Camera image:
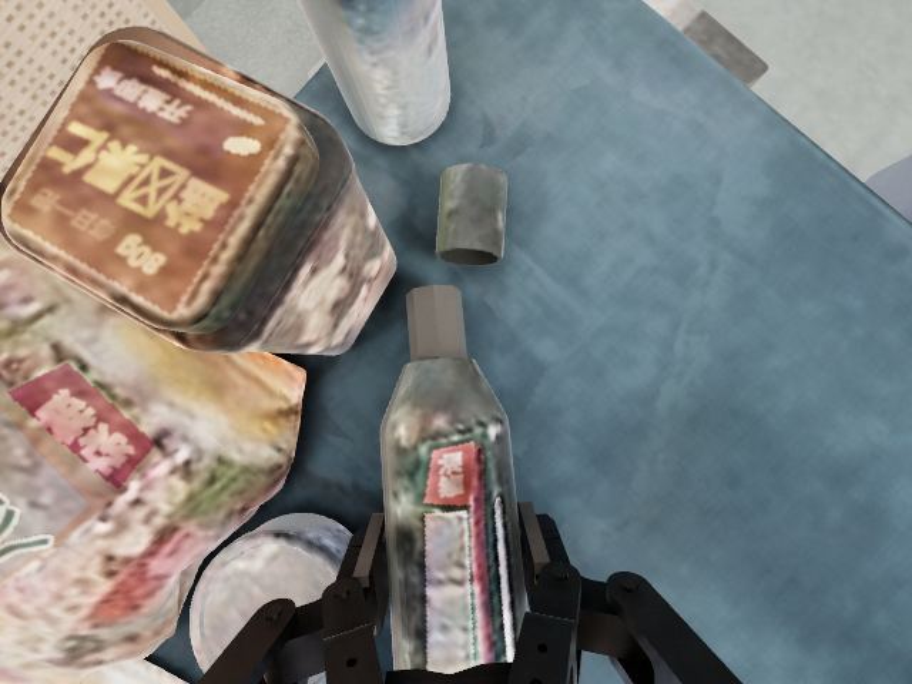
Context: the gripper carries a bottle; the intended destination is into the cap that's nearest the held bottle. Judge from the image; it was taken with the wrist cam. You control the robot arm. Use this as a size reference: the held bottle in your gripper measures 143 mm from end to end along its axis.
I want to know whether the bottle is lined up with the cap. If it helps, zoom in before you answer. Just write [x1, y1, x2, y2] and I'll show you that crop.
[270, 230, 550, 510]
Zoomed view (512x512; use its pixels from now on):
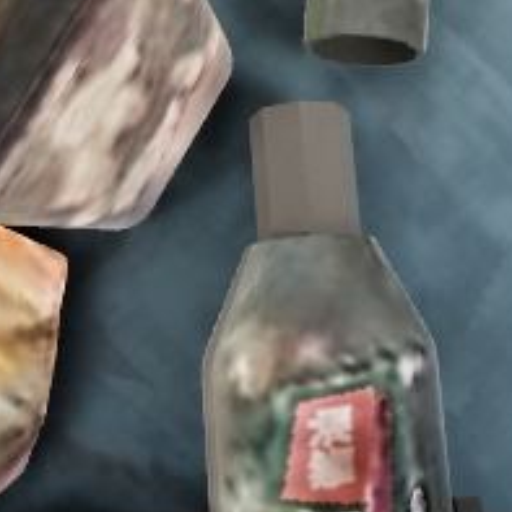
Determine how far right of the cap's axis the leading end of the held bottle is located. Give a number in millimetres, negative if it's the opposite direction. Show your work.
Leading end at (299, 115), cap at (364, 51)
Gap along the axis ≈ 14.7 mm
Pushed straight in, it lands at (303, 50)
Its miss has a component of 60.5 px left
Scale that way ≈ 4.48 px/mm
Offset = 60.5 / 4.48 = 13.5 mm
So: -13.5
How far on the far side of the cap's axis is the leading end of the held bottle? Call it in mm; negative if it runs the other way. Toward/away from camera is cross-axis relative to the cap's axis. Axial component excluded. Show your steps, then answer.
Leading end at (299, 115), cap at (364, 51)
Gap along the axis ≈ 14.7 mm
Pushed straight in, it lands at (303, 50)
Its miss has a component of 3.4 px away from the camera
Scale that way ≈ 1.17 px/mm
Offset = 3.4 / 1.17 = 2.9 mm
So: +2.9
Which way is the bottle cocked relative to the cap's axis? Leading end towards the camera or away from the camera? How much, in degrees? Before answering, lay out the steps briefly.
If it were straight, the bottle would be seen about 80° from end-on
It's seen about 74° from end-on
Its rear end leans 80 - 74 = 6° towards the camera, so its leading end points away from the camera
So: Away, 6°
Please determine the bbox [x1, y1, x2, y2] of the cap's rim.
[311, 36, 417, 65]
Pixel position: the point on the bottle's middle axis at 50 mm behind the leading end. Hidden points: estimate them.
(317, 340)
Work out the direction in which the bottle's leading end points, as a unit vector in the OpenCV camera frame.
[-0.09, -0.98, 0.16]
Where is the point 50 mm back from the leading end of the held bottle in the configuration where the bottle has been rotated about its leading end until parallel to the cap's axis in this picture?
(282, 340)
